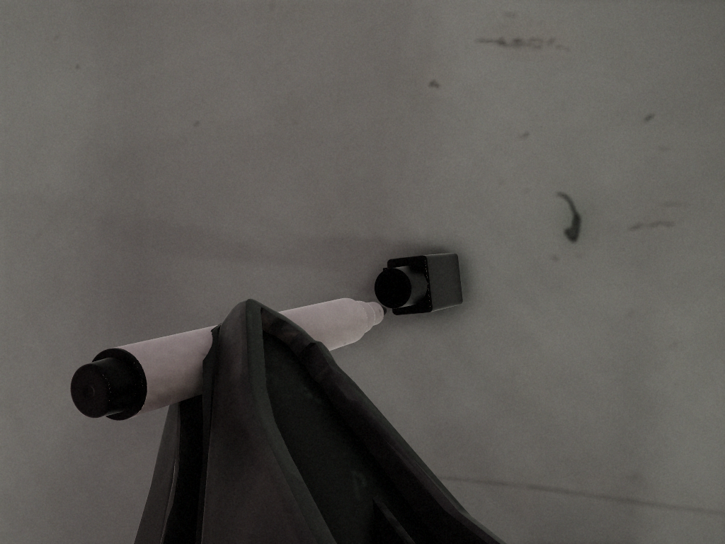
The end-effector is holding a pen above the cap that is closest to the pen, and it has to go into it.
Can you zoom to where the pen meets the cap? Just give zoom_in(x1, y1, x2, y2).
zoom_in(330, 250, 450, 370)
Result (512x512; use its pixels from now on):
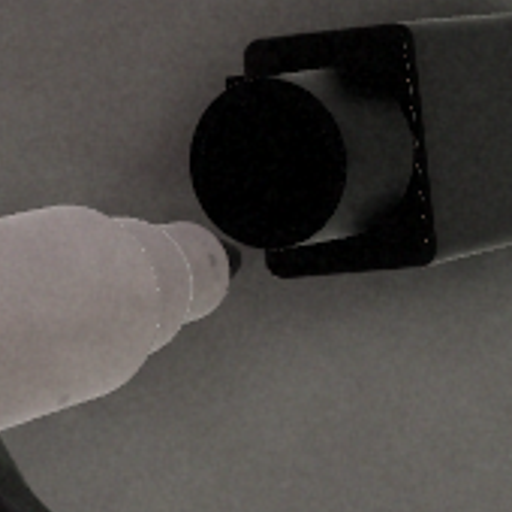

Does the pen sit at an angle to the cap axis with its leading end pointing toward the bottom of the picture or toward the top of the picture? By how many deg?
1 degree up

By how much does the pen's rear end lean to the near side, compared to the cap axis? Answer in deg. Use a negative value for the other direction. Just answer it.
0
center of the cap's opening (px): [265, 164]
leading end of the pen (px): [227, 258]
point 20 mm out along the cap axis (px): [103, 191]
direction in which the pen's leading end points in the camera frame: [0.42, -0.07, 0.90]
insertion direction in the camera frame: [0.43, -0.05, 0.90]
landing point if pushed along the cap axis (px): [285, 246]
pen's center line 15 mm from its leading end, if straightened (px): [100, 287]
